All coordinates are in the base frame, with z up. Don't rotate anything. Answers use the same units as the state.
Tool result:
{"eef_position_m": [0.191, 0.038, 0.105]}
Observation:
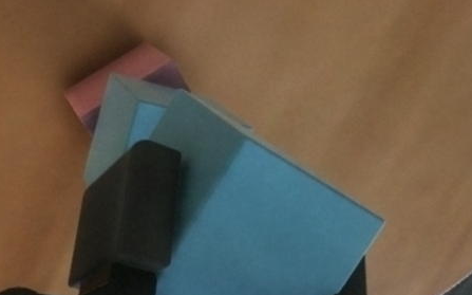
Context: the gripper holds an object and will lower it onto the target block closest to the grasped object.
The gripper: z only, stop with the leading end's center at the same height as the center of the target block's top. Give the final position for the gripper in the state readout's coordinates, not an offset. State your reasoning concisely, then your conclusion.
Now at [0.191, 0.038, 0.105]
Move by [0.000, 0.000, -0.030]
x: 0.191 + 0.000 = 0.191
y: 0.038 + 0.000 = 0.038
z: 0.105 - 0.030 = 0.075
Answer: [0.191, 0.038, 0.075]

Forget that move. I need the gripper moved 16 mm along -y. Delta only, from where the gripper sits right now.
[0.000, -0.016, 0.000]
